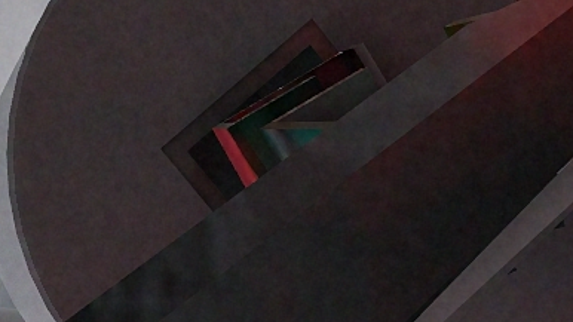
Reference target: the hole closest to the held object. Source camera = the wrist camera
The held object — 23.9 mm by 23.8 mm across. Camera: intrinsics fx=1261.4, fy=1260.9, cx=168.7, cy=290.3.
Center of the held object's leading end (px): [321, 157]
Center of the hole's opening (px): [301, 162]
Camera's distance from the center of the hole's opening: 19.1 cm
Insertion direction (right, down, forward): [-0.21, 0.00, 0.98]
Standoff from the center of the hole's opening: 4 mm
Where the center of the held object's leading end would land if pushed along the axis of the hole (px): [312, 160]
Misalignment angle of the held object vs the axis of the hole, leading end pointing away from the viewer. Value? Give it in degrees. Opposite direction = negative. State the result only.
7
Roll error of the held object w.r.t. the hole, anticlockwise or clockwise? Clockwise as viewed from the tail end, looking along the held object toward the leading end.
Clockwise
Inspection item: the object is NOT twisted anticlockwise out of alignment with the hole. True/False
True
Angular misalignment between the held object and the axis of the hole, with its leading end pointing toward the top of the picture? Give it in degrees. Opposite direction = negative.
5
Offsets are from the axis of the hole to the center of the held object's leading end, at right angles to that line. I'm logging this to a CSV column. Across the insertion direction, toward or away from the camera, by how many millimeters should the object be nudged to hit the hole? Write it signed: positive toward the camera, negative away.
2
